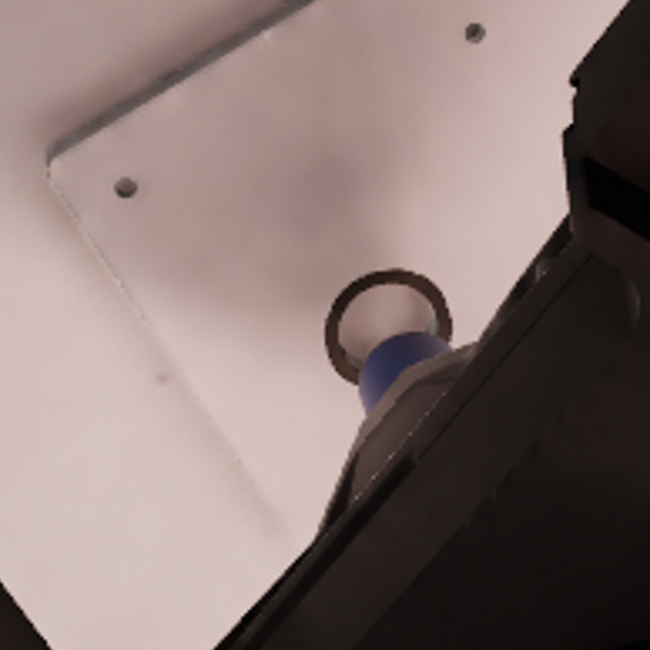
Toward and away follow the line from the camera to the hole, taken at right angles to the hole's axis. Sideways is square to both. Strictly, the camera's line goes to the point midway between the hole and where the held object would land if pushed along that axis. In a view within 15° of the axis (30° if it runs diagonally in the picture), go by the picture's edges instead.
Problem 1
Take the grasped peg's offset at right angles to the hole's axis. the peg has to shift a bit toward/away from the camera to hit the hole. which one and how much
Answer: away, 4.5 mm
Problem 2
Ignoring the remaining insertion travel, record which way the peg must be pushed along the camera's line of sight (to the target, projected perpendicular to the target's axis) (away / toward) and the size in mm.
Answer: Away, 4.5 mm
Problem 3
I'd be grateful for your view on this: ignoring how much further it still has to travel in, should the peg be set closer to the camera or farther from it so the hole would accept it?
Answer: farther
